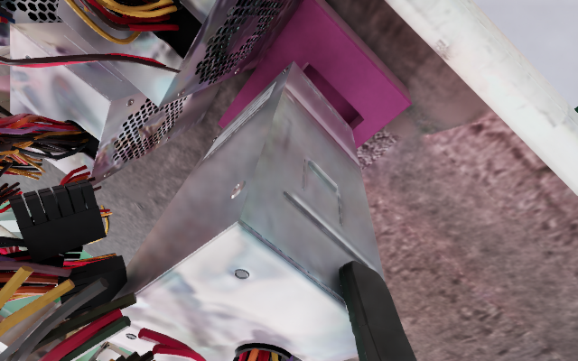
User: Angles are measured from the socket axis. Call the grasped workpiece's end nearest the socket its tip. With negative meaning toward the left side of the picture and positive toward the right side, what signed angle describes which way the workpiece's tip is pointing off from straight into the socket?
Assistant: -12°
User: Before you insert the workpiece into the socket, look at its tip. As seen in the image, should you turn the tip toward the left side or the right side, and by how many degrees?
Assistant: The right side, 12 degrees
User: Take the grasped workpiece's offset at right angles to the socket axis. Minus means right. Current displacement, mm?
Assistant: 6.8 mm
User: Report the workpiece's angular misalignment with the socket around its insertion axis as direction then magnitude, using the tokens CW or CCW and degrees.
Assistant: CW 7
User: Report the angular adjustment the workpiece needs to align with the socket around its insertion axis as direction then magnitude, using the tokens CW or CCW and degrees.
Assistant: CCW 7
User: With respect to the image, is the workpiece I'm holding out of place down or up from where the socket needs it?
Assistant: up
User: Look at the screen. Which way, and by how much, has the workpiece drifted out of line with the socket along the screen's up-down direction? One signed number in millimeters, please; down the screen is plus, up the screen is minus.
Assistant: -8.0 mm
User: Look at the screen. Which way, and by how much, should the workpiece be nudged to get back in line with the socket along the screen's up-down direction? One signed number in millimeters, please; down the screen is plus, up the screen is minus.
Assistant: +8.0 mm
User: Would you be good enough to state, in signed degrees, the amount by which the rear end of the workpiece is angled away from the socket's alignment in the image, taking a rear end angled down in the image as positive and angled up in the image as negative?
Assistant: +4°
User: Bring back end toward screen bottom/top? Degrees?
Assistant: Toward screen top, 4°
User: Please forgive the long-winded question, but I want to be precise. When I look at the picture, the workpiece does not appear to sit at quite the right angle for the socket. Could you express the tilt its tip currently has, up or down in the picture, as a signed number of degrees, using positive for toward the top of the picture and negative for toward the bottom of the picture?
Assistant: +4°
